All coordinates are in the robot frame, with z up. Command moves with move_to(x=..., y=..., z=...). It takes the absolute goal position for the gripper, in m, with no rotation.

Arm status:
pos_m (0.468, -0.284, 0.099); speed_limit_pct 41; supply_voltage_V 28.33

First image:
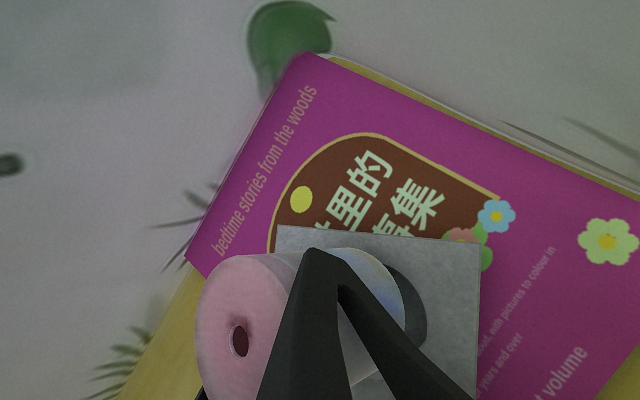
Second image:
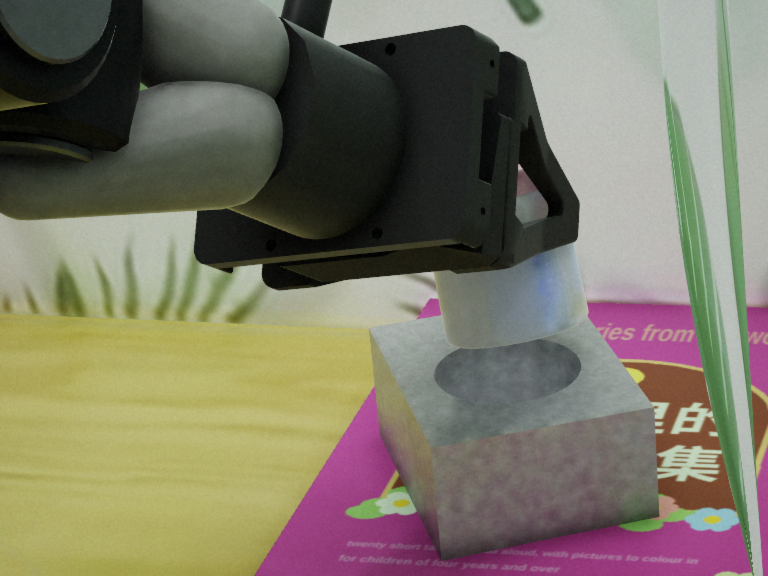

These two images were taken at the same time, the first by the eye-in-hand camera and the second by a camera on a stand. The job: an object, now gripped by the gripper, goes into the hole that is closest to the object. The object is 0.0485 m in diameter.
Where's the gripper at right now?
(0.468, -0.284, 0.099)
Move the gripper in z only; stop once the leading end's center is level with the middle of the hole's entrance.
move_to(x=0.468, y=-0.284, z=0.087)
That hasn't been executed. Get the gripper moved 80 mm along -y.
move_to(x=0.468, y=-0.364, z=0.099)
